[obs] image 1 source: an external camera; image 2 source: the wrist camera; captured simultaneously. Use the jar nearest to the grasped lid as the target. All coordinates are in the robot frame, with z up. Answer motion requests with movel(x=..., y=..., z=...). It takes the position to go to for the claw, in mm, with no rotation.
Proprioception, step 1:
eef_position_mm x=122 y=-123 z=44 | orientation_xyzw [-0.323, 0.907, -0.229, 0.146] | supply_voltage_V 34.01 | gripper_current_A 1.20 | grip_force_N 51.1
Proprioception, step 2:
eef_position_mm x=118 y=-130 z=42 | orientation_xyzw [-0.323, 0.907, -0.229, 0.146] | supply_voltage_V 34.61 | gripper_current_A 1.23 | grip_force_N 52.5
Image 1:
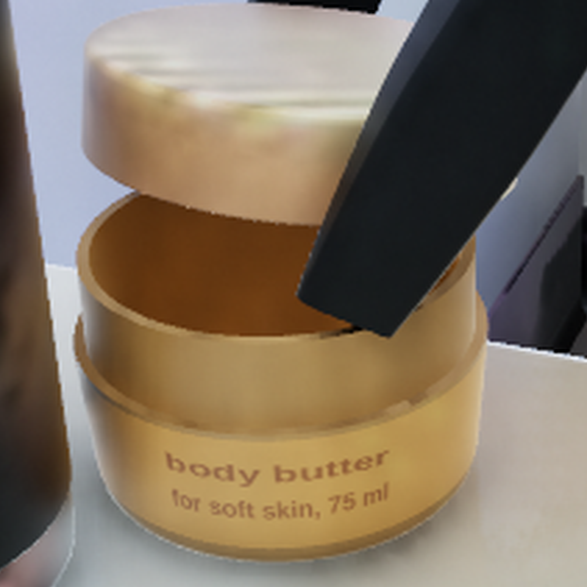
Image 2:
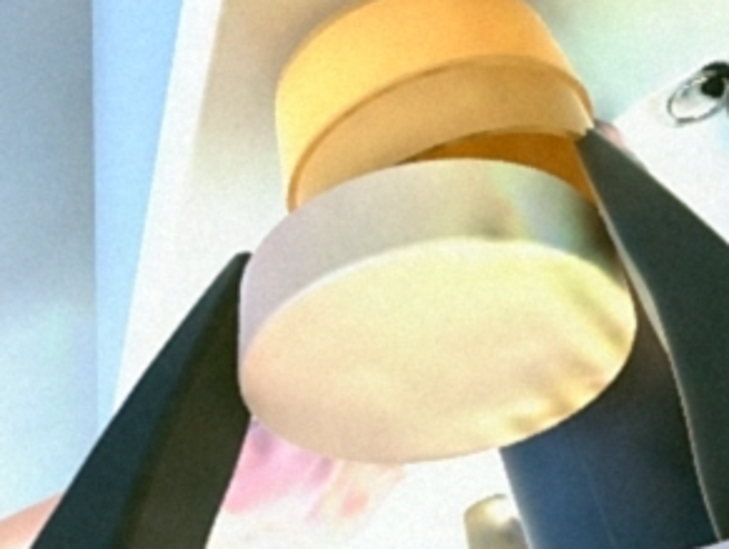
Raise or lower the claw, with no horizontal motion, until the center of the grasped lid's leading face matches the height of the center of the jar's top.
movel(x=118, y=-130, z=32)
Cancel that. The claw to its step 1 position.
movel(x=122, y=-123, z=44)
